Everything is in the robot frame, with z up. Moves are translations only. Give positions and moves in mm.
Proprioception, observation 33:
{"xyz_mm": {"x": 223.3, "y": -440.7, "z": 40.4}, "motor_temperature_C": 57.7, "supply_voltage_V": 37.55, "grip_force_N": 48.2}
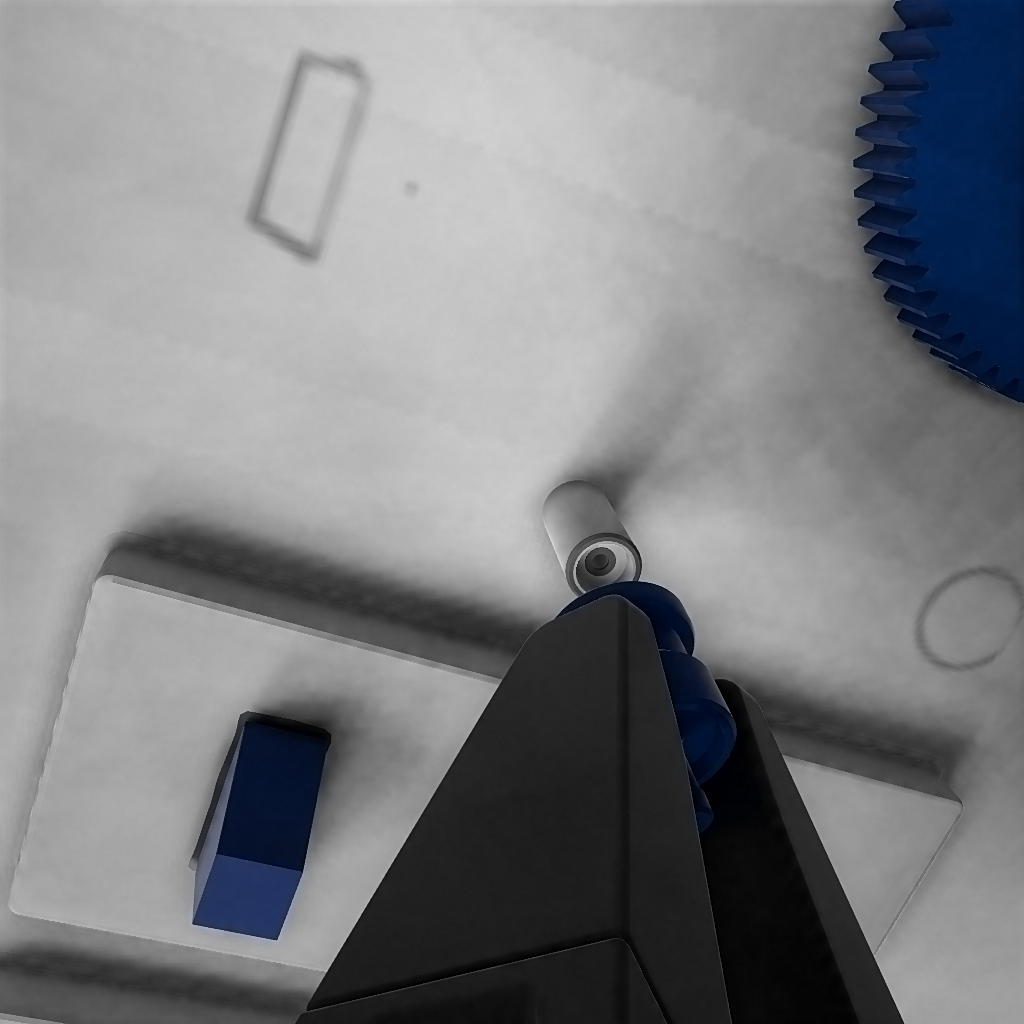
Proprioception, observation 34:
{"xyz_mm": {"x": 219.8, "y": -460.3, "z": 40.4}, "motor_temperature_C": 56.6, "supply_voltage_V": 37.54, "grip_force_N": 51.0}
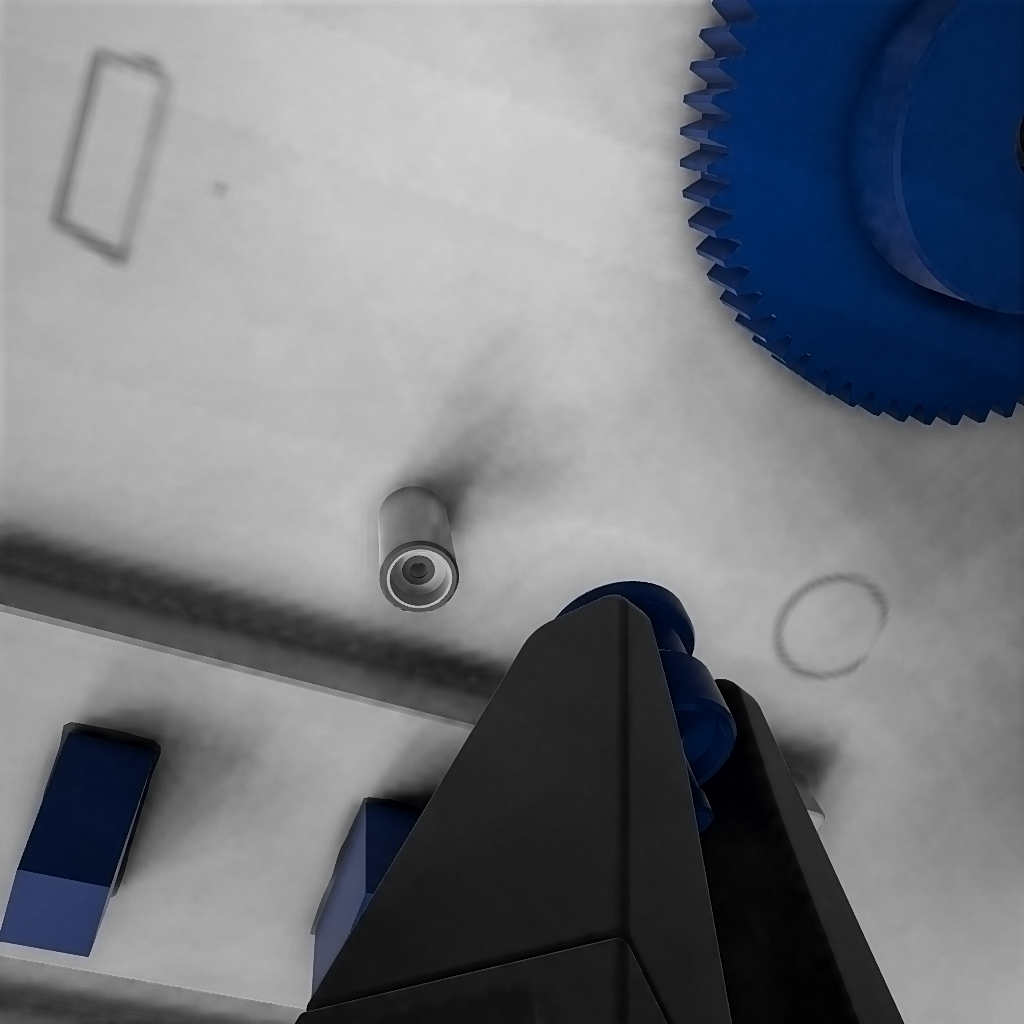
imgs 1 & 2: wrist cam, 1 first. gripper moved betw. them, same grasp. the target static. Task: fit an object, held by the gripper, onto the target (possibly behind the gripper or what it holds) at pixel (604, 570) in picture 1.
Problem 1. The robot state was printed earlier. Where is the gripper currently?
{"x": 219.8, "y": -460.3, "z": 40.4}
